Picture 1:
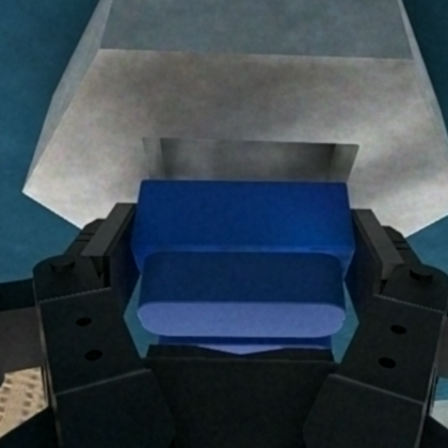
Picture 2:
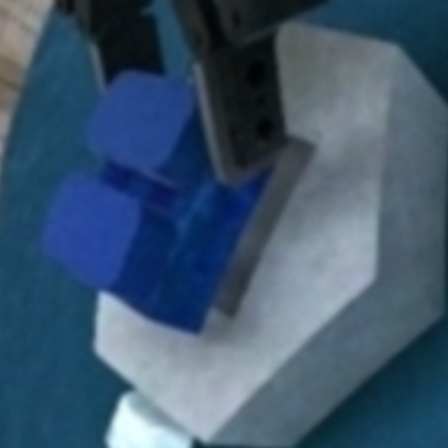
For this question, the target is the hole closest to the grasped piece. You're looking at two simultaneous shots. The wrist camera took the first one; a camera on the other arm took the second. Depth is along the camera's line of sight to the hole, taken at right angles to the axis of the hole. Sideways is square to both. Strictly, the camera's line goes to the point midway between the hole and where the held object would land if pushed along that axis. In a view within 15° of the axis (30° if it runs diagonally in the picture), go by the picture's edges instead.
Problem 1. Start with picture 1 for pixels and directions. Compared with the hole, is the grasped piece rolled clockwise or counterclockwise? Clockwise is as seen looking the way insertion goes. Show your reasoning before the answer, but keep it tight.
Across its leading end, its midline runs from [154, 229] to [333, 232]
Matched to the hole, that would run from [154, 228] to [333, 233]
So it's rolled about 2° counterclockwise
Final answer: Counterclockwise
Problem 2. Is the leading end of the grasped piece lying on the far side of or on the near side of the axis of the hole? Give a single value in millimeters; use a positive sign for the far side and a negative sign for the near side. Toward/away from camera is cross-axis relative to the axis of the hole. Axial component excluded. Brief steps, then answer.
Picture 1: leading end at [244, 231], hole at [247, 199]
Picture 2: leading end at [189, 212], hole at [217, 202]
Let g be the gap along the axis, d the offset away from picture 1's camera, and s the offset to the right in picture 1
s ≈ -1.0 mm
In picture 1 it looks 10.6 mm out along the axis: 0.85 g + 0.52 d = 10.6
In picture 2 it looks 6.3 mm across the axis (down is positive): 1.0 d - 0.04 s = 6.3
Solving: g = 8.6 mm, d = 6.3 mm
Final answer: 6.3
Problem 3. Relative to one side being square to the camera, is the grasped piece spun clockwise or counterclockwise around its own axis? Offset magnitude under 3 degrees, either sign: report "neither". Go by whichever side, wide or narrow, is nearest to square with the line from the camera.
neither
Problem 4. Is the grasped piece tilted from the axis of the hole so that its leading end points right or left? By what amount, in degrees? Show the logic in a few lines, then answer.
Leading end at [244, 231]
30 mm back along its center line: [242, 319]
If it were straight, that would be at [243, 319]
The difference has a component of 0.7 px left
At about 3.31 px/mm, that's 0.7 / 3.31 = 0.2 mm
Its tail end leans asin(0.2 / 30) = 0° that way
Final answer: 0 degrees
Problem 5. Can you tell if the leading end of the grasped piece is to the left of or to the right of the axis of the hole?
Left
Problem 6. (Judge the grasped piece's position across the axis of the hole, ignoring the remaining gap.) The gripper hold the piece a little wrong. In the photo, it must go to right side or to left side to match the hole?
Right side
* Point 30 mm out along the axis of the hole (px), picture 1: [246, 284]
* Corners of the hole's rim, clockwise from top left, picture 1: [141, 137], [360, 143], [325, 245], [162, 241]
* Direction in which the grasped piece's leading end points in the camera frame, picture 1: [0.01, -0.78, 0.63]
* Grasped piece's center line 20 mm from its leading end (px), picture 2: [147, 190]
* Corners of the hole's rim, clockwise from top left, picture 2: [216, 95], [326, 131], [228, 332], [132, 268]
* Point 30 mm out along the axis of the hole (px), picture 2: [154, 170]
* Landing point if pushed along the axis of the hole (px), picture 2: [207, 220]
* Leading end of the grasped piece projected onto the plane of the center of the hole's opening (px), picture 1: [244, 208]
